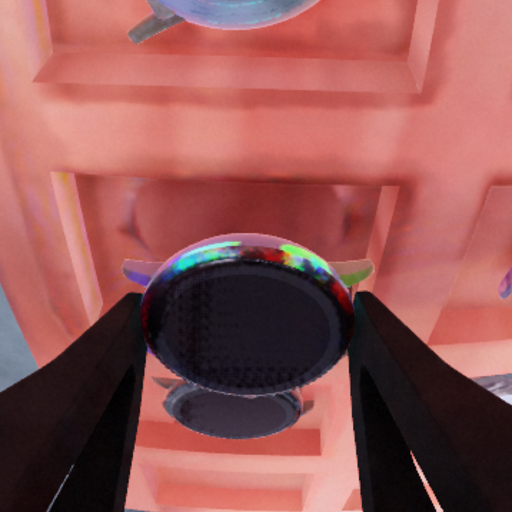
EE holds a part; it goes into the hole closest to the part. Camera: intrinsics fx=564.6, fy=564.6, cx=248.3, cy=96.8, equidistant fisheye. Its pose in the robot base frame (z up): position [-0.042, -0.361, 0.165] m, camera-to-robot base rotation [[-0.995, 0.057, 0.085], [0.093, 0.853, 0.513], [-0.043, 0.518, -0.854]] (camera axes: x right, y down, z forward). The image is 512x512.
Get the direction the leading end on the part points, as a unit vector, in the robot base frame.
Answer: [0.02, 0.16, -0.99]

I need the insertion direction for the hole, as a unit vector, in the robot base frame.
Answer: [0.00, 0.00, -1.00]

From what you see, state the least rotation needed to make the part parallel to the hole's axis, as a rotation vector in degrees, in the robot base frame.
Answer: [-9, 1, 0]

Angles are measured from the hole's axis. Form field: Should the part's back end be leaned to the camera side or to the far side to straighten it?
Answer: The back end should be leaned 10° to the far side.

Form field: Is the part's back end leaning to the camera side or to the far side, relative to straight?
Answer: The back end leans 10° to the camera side.

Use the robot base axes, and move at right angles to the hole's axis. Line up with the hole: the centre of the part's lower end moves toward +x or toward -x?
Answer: +x

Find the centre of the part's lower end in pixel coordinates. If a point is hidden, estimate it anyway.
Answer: (248, 299)

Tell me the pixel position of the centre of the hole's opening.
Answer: (221, 277)

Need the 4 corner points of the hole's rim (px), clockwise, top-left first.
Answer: (47, 168), (400, 184), (357, 349), (93, 334)

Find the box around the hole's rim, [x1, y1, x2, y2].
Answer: [47, 168, 400, 349]

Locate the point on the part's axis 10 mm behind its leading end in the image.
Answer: (246, 333)

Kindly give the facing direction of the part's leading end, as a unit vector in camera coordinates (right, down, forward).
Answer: [0.03, -0.37, 0.93]

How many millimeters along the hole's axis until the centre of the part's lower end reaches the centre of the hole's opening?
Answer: 6 mm

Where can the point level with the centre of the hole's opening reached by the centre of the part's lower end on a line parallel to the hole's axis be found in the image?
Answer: (249, 278)
